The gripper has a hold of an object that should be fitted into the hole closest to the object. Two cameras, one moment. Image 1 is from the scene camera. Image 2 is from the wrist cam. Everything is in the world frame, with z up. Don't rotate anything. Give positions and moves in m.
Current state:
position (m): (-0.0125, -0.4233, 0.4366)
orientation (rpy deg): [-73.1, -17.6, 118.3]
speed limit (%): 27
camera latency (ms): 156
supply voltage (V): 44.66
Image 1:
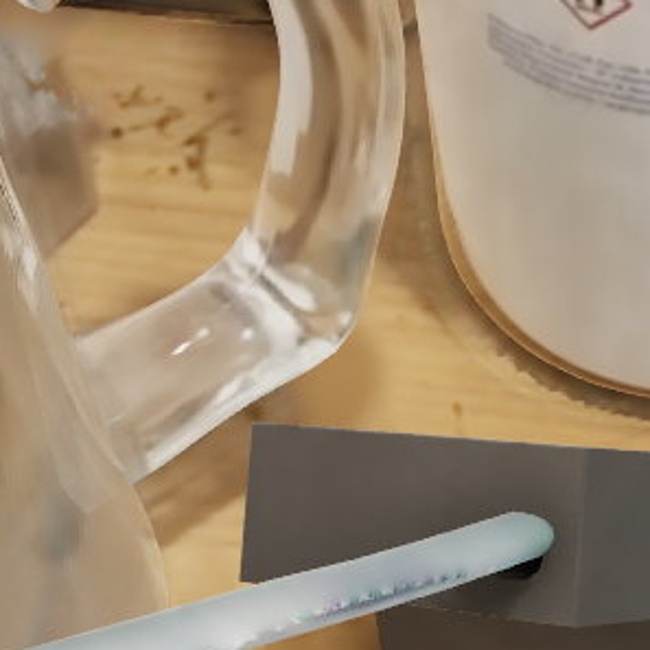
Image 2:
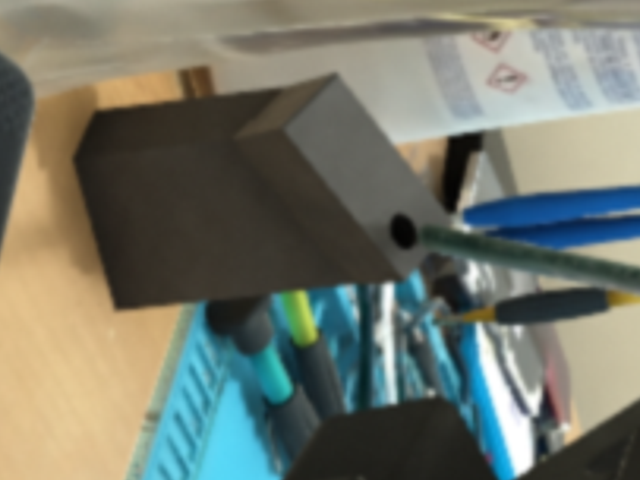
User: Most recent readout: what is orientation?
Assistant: [-73.1, -17.6, 118.3]
